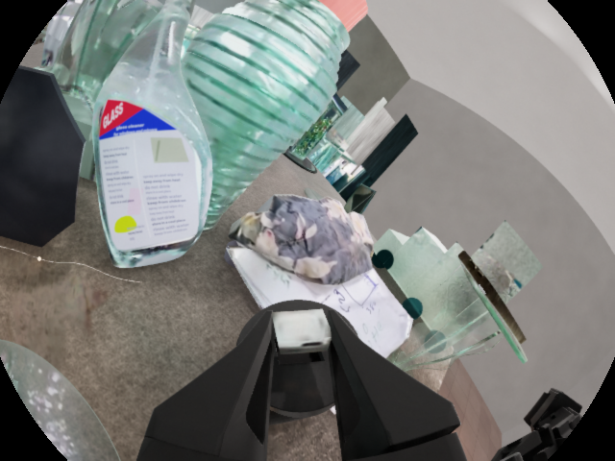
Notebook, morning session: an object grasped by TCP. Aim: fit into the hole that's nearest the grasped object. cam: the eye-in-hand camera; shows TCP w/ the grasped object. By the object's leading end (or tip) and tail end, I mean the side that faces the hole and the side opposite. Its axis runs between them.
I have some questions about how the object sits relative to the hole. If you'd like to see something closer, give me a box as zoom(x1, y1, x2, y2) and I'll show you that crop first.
zoom(250, 300, 370, 420)
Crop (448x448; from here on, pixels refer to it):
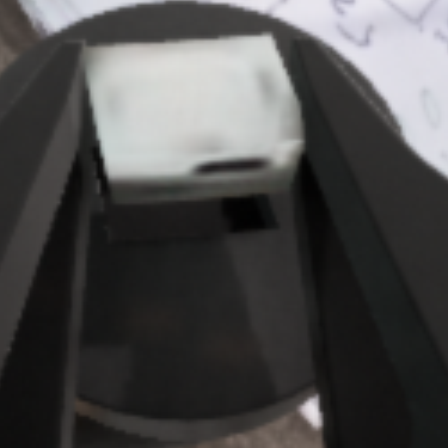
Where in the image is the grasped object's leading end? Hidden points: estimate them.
(192, 149)
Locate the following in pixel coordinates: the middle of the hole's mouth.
(181, 188)
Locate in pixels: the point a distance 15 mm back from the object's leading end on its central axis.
(192, 101)
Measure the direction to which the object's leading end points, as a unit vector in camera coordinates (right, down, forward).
[-0.03, 0.78, 0.63]
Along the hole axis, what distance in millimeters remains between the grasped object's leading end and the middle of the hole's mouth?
21 mm
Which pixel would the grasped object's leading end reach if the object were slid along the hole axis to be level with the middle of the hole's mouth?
(192, 203)
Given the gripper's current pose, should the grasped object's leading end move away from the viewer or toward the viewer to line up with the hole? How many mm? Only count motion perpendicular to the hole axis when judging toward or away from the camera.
away, 3 mm
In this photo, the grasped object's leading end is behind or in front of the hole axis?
in front
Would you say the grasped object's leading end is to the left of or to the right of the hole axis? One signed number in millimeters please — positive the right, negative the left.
2
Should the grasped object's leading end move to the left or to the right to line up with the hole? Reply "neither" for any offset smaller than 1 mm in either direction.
left
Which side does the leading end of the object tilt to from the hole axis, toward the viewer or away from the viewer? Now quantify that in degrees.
away, 1°
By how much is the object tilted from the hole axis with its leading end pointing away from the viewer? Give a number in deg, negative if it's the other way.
1
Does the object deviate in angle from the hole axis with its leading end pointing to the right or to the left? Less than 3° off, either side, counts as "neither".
neither
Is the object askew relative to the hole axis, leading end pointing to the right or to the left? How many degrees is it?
0°
